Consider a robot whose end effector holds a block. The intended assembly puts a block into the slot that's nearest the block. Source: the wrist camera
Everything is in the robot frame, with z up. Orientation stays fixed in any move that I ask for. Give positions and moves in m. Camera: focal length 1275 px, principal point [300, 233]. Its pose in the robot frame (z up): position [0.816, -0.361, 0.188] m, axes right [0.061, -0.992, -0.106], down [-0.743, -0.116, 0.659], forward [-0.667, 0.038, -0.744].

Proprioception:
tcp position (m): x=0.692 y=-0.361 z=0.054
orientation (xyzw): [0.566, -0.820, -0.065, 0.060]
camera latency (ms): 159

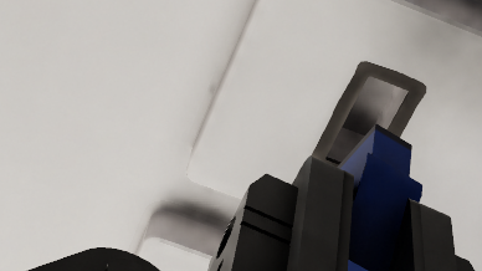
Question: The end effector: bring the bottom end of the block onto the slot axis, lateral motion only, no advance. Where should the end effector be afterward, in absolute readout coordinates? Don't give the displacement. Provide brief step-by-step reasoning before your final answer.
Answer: Now at x=0.692 y=-0.361 z=0.054
Move by x=-0.005 y=0.000 z=0.000
x: 0.692 - 0.005 = 0.687
y: -0.361 + 0.000 = -0.361
z: 0.054 + 0.000 = 0.054
Final answer: x=0.687 y=-0.361 z=0.054
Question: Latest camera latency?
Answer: 159 ms
